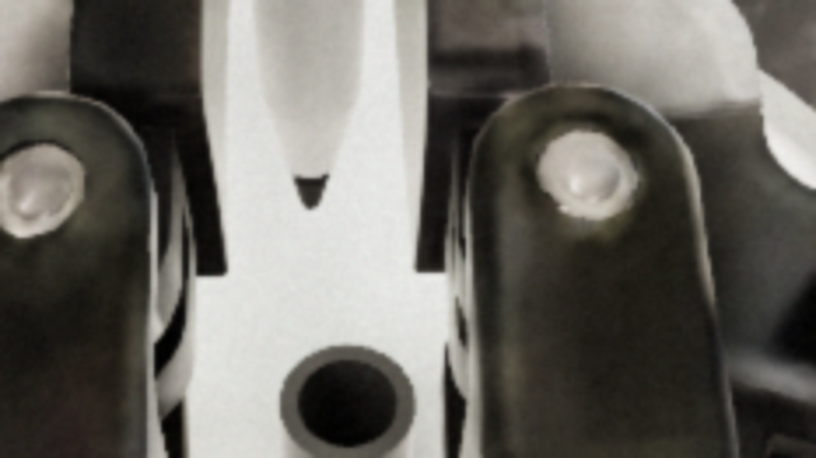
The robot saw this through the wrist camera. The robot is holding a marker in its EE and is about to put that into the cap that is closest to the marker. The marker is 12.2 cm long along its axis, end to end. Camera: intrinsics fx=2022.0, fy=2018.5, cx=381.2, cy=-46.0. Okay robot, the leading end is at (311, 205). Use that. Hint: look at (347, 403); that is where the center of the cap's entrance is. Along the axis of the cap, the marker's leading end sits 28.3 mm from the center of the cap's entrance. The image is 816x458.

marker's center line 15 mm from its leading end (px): (309, 94)
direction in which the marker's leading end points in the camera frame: [-0.02, 0.68, 0.74]
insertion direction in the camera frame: [-0.03, 0.69, 0.72]
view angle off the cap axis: 31°
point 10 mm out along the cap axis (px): (349, 344)
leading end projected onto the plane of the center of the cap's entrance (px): (310, 384)
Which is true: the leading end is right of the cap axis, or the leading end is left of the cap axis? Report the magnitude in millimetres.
3.6 mm left
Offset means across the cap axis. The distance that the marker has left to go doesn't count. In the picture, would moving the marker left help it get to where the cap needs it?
No
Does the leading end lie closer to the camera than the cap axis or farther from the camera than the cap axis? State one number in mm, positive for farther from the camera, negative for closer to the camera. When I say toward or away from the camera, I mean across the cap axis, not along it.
1.9
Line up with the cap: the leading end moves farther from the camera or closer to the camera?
closer
